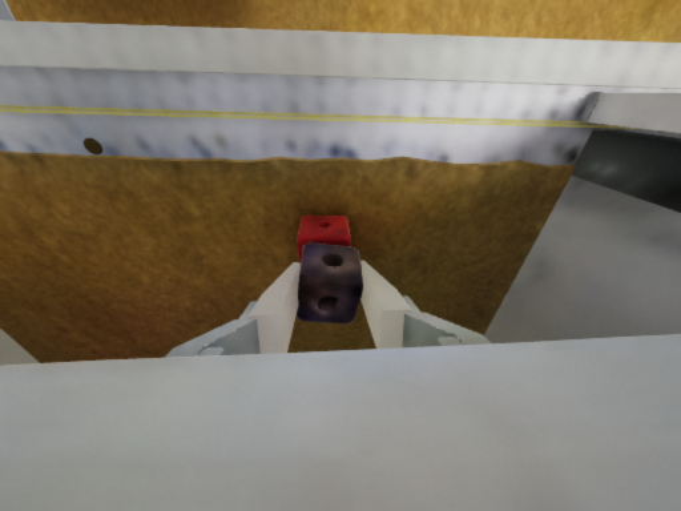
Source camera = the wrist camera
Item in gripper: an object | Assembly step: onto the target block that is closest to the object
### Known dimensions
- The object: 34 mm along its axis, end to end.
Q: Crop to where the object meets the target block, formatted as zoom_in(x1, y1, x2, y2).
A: zoom_in(260, 200, 400, 340)
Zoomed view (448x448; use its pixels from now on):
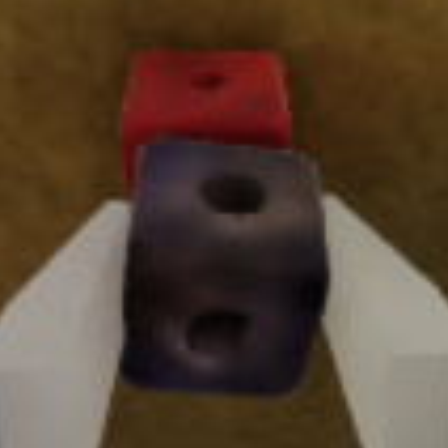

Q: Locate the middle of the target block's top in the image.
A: (207, 192)

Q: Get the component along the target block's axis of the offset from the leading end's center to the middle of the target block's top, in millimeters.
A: 1 mm

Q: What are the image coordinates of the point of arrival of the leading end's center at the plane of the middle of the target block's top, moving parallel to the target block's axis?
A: (217, 206)

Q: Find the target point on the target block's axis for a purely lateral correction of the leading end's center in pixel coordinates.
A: (207, 195)

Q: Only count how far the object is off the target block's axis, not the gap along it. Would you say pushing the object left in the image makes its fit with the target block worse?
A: No

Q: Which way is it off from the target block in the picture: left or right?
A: Right

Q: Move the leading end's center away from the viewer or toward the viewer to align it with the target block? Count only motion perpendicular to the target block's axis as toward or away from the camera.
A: Toward

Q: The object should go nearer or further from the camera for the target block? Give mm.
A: Nearer, 4 mm.

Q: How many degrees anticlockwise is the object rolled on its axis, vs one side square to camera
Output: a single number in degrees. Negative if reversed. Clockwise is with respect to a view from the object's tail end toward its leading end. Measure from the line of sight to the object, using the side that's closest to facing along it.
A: -9

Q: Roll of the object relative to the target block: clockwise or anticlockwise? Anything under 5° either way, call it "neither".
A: Clockwise

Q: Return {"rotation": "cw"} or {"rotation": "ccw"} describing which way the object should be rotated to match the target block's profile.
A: {"rotation": "ccw"}

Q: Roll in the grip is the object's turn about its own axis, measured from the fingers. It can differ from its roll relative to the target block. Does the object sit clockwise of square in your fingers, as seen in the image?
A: Yes

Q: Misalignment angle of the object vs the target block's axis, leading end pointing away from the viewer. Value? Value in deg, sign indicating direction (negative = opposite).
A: -2
